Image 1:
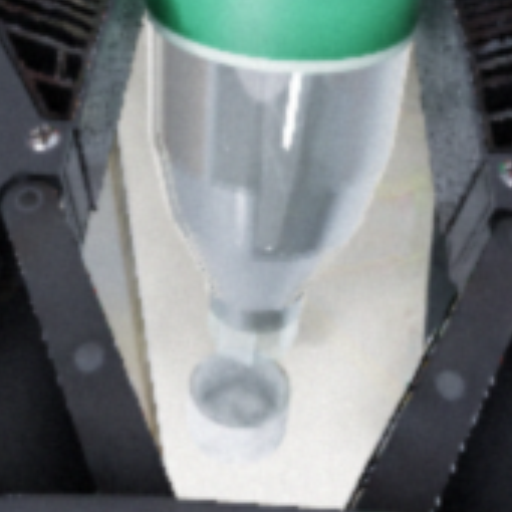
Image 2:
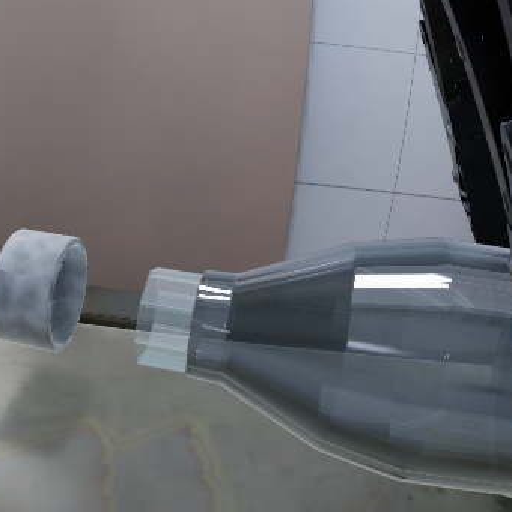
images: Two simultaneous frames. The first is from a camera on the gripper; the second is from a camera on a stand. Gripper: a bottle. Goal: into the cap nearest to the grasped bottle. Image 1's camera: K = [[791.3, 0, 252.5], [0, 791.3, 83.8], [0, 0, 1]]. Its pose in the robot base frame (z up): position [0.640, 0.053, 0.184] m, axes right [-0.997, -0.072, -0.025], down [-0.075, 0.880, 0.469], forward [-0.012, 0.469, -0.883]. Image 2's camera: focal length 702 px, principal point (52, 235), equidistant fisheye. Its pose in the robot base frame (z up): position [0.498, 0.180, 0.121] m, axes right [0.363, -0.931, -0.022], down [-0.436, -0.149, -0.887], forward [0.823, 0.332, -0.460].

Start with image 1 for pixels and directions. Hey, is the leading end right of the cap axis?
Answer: Yes

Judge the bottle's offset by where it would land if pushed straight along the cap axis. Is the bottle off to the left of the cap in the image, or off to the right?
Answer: It's off to the right.
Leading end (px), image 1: (252, 331)
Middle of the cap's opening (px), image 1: (240, 385)
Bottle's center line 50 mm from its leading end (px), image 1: (265, 177)
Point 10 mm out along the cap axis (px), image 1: (242, 359)
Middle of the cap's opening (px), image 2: (69, 295)
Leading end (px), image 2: (147, 314)
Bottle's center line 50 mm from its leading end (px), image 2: (357, 349)
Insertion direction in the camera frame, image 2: [-0.93, -0.15, 0.33]
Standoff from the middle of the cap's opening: 20.3 mm
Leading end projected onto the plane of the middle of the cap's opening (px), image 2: (66, 299)
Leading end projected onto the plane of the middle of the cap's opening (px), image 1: (247, 385)
